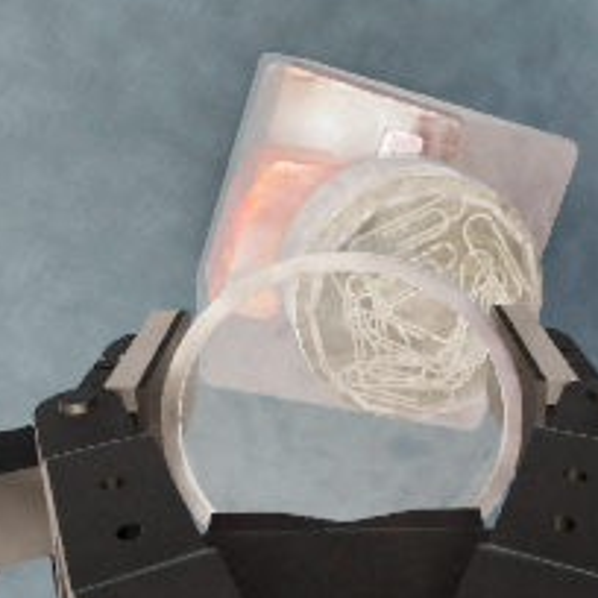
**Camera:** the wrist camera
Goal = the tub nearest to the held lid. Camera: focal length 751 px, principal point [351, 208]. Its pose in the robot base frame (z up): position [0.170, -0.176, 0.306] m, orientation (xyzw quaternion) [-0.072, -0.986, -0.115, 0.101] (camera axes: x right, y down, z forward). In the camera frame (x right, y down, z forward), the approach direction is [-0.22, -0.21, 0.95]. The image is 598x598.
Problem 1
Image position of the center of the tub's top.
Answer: [428, 307]

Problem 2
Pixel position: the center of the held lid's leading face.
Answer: [342, 394]

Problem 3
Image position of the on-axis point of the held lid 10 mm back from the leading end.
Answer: [342, 421]

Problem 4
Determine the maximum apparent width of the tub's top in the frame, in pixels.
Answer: 242 px

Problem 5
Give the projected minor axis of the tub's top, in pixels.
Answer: 216 px

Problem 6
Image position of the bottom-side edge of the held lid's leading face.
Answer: [342, 540]

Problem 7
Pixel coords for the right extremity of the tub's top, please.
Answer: [541, 299]

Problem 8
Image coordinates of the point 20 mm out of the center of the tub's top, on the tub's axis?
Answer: [460, 342]

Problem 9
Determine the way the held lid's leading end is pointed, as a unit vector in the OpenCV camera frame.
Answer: [-0.02, -0.22, 0.98]

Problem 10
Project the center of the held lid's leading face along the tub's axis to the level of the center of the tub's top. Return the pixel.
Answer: [317, 339]

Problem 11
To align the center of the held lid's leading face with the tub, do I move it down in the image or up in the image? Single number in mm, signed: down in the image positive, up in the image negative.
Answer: -5

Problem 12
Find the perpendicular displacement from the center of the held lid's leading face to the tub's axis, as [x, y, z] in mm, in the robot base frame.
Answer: [-25.7, -2.2, 0.0]

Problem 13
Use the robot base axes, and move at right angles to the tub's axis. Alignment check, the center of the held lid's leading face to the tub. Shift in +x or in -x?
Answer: -x

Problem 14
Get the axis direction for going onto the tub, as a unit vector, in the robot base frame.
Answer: [0.00, 0.00, -1.00]

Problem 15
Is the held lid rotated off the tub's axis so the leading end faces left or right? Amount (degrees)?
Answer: right, 11 degrees
